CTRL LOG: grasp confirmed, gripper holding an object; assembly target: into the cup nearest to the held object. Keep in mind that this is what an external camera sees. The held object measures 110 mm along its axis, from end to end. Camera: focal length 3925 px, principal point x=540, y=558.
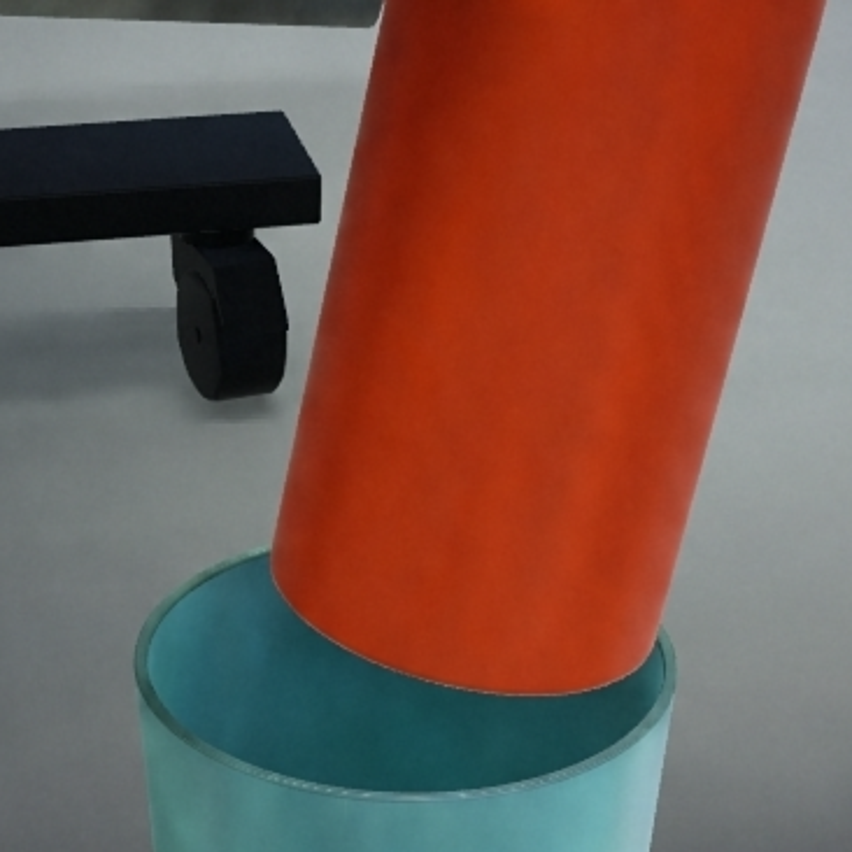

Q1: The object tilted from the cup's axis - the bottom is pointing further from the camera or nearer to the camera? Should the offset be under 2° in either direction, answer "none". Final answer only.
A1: nearer
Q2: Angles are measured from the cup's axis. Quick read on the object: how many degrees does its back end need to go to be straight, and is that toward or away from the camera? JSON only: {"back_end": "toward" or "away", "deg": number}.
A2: {"back_end": "toward", "deg": 3}
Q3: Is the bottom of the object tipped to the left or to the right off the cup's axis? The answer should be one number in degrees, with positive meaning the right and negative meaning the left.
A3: -10
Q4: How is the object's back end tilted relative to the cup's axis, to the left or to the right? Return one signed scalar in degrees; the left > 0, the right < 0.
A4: -10
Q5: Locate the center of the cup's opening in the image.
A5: x=406, y=655
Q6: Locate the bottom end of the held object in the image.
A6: x=461, y=603
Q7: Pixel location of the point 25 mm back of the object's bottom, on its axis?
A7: x=523, y=341
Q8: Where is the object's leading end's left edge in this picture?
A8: x=267, y=565
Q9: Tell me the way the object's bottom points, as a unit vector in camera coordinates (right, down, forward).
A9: [-0.22, 0.88, 0.42]
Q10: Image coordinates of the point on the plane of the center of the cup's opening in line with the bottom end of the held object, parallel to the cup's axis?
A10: x=459, y=657
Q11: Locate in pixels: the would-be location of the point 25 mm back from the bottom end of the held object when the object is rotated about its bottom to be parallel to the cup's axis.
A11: x=470, y=341
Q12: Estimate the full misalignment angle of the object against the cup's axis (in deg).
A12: 11
